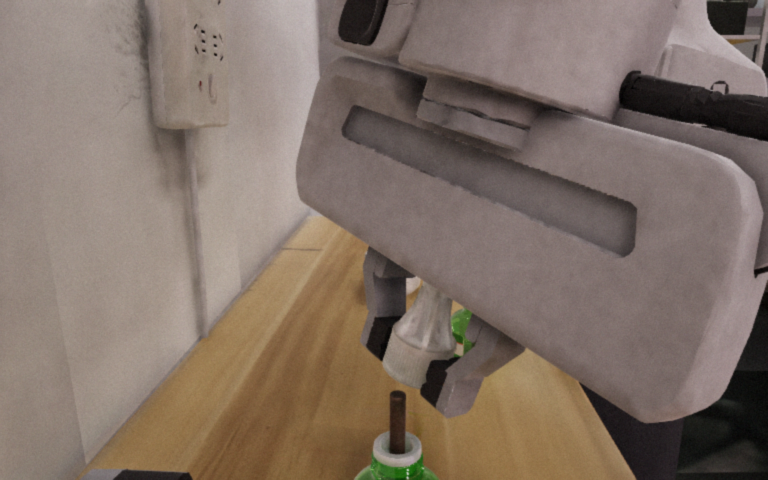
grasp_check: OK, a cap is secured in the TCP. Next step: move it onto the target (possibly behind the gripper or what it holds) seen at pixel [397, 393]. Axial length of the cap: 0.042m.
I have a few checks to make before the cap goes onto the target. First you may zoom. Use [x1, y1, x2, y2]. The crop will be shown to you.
[350, 270, 480, 400]
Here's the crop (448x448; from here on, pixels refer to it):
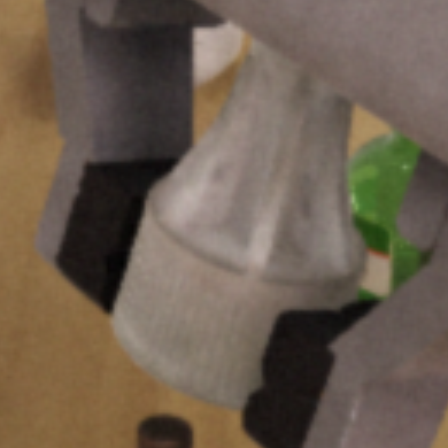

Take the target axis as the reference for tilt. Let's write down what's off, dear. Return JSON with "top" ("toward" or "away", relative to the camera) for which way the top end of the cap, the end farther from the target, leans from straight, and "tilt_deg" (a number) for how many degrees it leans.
{"top": "toward", "tilt_deg": 3}

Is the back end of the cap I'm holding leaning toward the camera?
Yes.

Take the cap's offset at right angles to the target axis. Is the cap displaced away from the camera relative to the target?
Yes

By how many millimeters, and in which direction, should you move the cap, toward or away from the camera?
4.6 mm toward the camera

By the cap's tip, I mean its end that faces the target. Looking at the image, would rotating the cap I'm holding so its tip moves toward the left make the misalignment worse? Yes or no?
Yes

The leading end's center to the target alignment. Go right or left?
left

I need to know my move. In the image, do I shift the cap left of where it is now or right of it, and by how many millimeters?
Left of it, 7.1 mm
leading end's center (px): (223, 345)
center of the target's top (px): (165, 427)
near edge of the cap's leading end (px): (223, 409)
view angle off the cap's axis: 60°
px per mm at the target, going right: 8.1
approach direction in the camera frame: [0.00, 0.97, 0.24]
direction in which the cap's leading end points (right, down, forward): [-0.23, 0.93, 0.30]

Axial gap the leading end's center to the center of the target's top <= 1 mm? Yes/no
no
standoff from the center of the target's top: 8.8 mm
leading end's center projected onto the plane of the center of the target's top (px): (222, 409)
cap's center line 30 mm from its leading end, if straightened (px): (227, 117)
